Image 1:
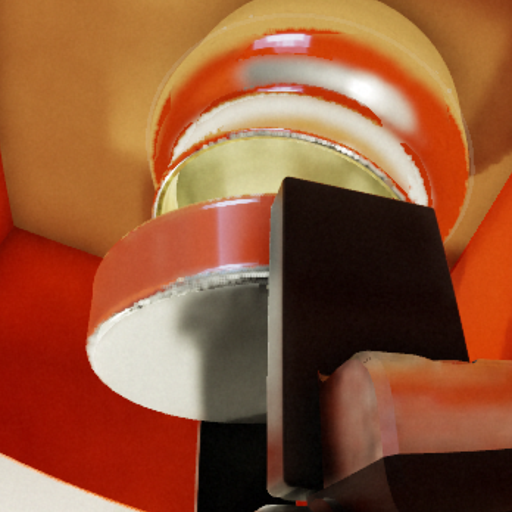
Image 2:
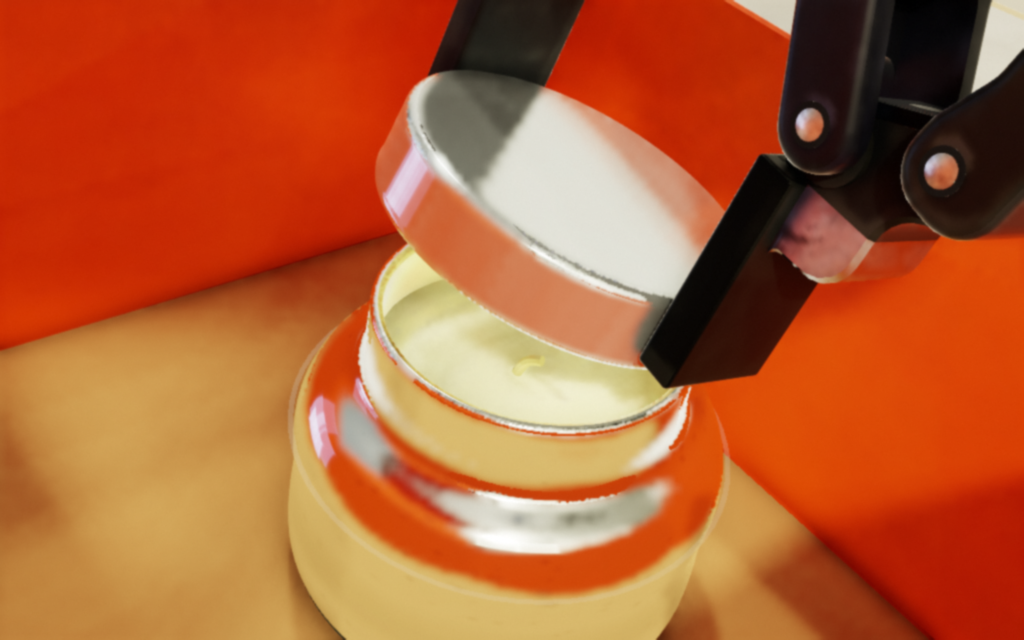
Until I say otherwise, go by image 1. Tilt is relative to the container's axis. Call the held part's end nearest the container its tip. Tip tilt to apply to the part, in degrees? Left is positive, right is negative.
-17°
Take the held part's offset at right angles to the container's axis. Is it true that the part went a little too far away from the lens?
No
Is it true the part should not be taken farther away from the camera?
No
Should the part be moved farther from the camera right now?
Yes
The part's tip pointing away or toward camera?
toward
